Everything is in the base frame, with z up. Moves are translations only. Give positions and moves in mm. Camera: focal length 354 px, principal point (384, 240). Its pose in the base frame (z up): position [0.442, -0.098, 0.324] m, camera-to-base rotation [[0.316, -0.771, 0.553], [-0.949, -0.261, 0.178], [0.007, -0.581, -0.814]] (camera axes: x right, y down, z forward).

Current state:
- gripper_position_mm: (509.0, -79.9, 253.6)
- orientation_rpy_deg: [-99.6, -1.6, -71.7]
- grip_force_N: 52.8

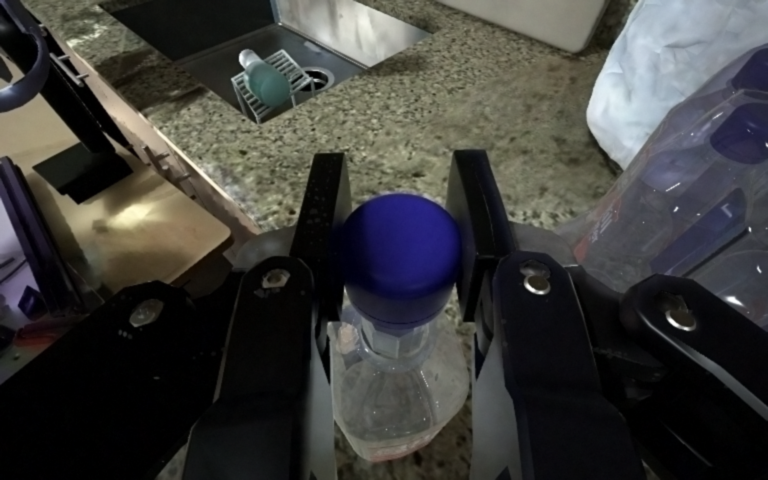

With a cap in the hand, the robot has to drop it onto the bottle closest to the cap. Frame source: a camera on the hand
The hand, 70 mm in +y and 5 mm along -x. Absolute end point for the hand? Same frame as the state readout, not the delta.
(504.0, -9.9, 253.6)
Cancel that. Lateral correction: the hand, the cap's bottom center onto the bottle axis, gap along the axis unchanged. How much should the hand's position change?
(3.7, 0.9, 0.0)
